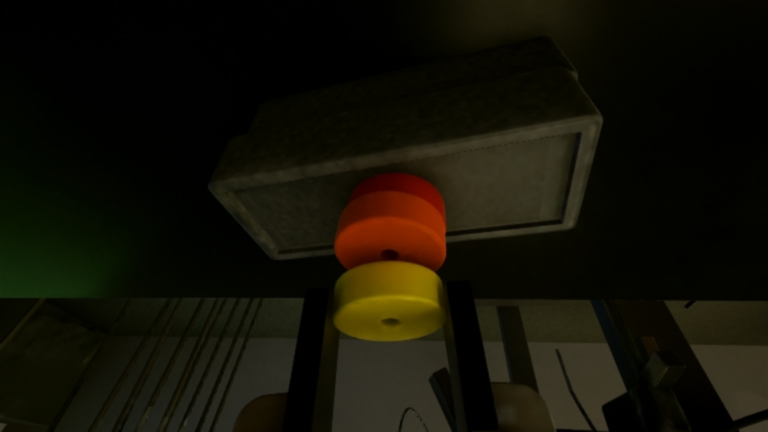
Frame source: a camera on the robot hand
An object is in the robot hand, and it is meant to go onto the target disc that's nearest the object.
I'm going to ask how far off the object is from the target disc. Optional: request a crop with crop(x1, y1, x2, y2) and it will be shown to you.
crop(310, 170, 520, 380)
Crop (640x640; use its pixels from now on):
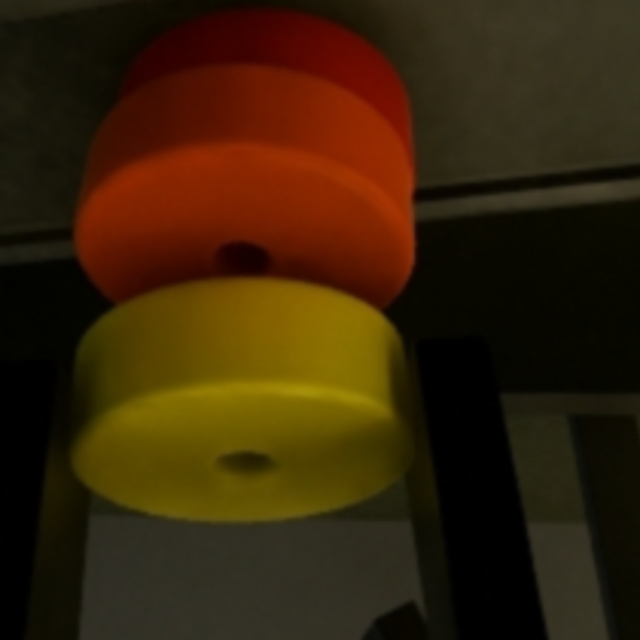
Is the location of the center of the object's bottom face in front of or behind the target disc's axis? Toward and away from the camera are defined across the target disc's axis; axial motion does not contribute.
Behind
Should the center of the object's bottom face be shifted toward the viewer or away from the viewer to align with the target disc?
Toward
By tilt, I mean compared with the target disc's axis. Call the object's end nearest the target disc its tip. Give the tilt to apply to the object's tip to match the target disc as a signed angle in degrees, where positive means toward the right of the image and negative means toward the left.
+5°
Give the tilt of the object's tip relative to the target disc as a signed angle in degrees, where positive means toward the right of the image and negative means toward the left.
-5°
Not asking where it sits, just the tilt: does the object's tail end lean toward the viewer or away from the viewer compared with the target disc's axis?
Away
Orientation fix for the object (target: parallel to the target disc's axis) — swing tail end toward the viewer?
Yes
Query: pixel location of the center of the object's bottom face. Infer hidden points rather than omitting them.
(239, 358)
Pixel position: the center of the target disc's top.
(242, 263)
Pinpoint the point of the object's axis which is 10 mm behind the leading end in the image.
(242, 451)
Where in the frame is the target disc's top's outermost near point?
(249, 149)
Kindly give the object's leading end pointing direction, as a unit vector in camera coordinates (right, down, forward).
[-0.02, -0.77, 0.64]
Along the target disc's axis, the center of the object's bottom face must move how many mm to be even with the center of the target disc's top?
4.2 mm
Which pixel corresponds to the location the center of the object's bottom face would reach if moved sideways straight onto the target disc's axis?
(240, 299)
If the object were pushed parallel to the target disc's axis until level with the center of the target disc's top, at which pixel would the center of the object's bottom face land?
(241, 323)
